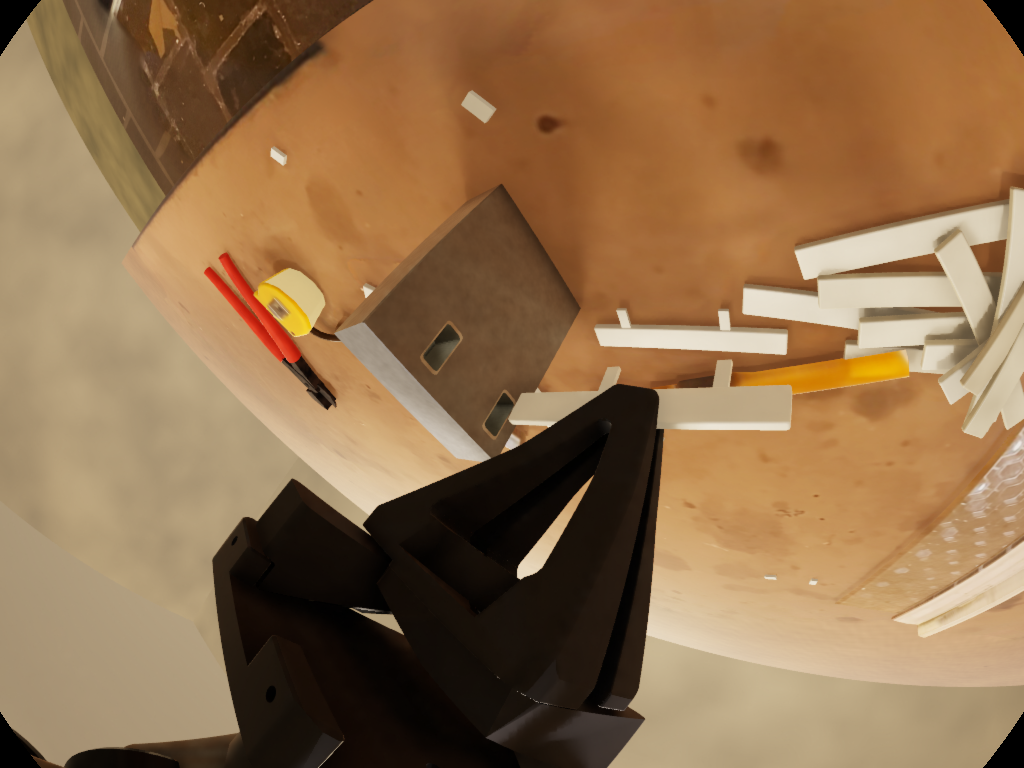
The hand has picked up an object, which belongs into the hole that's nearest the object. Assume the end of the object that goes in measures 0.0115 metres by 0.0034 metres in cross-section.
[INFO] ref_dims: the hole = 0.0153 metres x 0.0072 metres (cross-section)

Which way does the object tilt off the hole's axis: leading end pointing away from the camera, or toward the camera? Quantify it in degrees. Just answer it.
Toward, 1 deg
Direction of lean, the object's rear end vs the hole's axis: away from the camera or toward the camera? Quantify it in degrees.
Away, 1 deg
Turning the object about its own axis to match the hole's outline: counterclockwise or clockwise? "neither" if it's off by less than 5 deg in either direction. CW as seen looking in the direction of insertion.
neither
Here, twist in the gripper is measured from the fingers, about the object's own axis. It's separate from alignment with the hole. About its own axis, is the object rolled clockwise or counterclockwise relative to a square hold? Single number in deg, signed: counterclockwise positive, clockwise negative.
2
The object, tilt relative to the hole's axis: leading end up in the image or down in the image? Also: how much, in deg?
0 deg
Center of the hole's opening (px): (499, 414)
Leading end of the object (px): (516, 408)
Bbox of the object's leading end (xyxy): [506, 391, 526, 425]
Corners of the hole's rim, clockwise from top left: (504, 391), (514, 404), (495, 437), (483, 425)
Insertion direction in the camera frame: [-0.72, 0.04, 0.69]
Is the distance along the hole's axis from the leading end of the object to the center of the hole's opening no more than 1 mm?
No
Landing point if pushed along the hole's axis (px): (499, 408)
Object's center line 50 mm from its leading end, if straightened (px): (654, 407)
